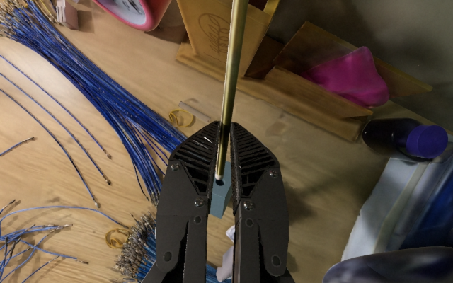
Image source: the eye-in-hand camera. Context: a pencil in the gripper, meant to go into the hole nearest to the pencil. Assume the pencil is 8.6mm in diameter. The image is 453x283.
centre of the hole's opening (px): [220, 181]
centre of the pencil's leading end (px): [219, 177]
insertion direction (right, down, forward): [-0.10, 0.78, 0.62]
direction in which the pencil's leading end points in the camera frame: [-0.11, 0.81, 0.57]
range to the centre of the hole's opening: 18.1 cm
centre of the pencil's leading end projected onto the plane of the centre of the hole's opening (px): [218, 182]
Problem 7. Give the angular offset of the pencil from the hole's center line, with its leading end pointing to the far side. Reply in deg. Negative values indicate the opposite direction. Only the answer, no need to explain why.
-3.6
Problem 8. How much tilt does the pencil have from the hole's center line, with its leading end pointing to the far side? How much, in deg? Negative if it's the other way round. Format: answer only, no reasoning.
-3.6
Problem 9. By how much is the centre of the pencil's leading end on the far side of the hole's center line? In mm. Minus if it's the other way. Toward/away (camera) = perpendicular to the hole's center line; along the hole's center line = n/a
-1.7
